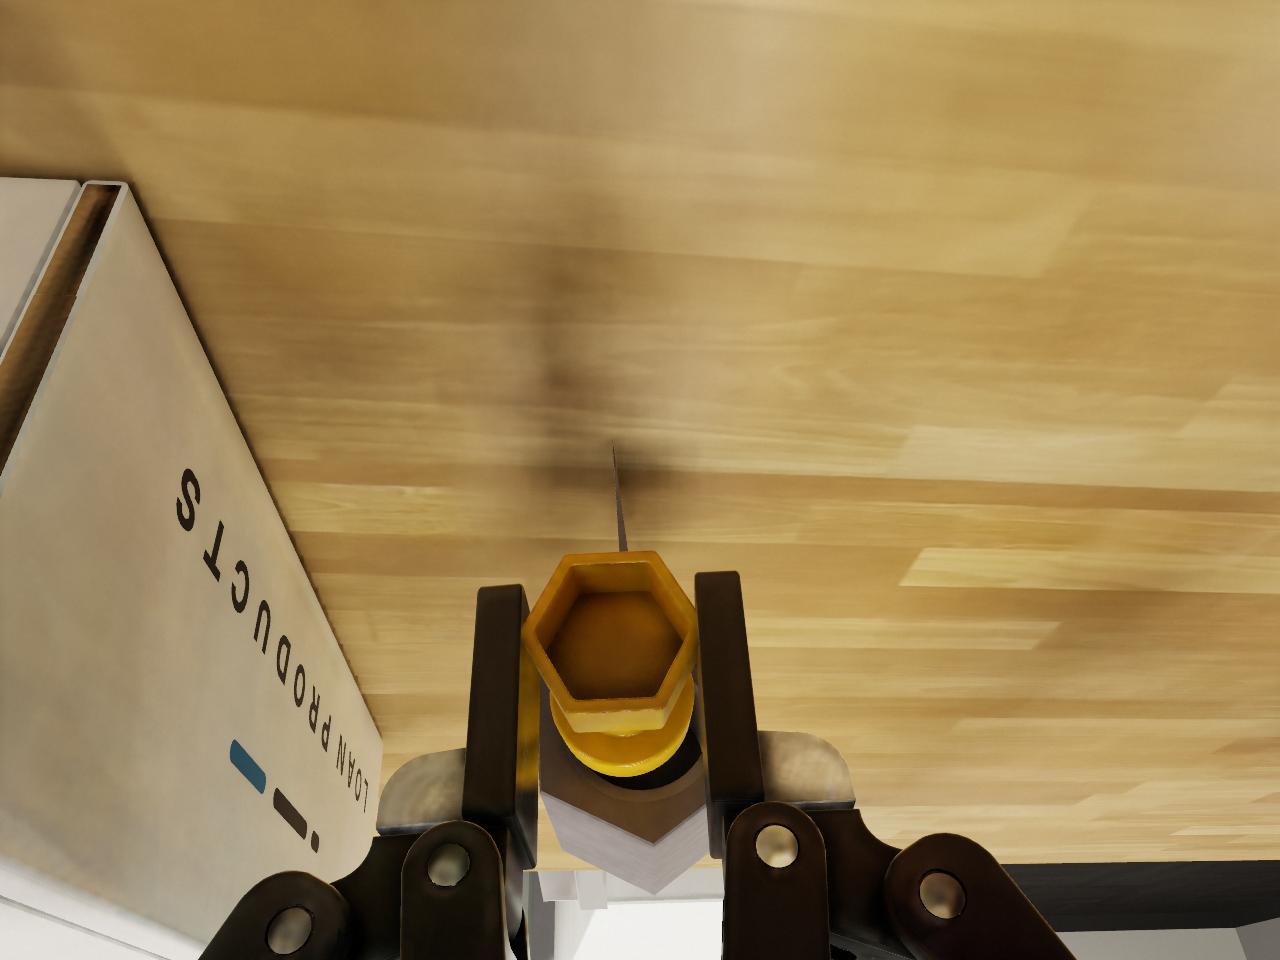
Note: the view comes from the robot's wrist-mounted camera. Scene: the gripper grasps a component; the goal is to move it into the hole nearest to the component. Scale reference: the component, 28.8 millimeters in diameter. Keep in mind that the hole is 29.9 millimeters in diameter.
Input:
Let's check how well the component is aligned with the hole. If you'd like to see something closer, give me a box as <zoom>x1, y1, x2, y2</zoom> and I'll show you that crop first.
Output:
<zoom>450, 420, 880, 850</zoom>
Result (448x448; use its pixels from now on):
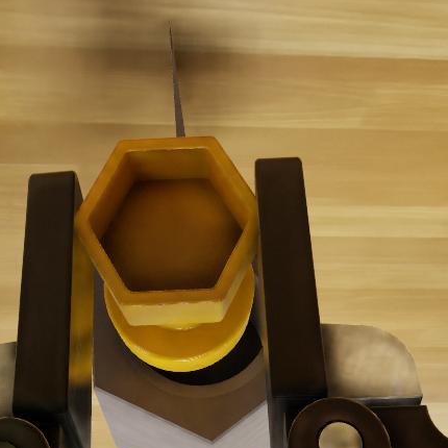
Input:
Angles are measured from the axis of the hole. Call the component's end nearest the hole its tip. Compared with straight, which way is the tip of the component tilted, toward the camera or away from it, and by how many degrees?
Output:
Away from the camera, 10°
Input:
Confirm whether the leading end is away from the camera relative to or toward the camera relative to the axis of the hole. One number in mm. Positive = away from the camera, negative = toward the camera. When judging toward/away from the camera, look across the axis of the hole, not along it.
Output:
1
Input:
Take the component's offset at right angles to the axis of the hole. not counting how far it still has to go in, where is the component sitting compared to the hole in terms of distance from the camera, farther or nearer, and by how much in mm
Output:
farther, 1 mm
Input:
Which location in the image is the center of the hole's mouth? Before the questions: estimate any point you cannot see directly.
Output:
(198, 313)
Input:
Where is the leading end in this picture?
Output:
(181, 299)
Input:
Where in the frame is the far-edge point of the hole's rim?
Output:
(193, 246)
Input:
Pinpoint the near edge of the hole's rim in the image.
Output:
(204, 385)
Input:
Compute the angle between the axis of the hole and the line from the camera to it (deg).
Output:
19
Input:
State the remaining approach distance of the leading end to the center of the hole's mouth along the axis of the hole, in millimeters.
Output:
5 mm
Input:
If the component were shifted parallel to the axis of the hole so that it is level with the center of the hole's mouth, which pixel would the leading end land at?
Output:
(182, 307)
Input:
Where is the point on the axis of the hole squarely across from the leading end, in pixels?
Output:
(198, 305)
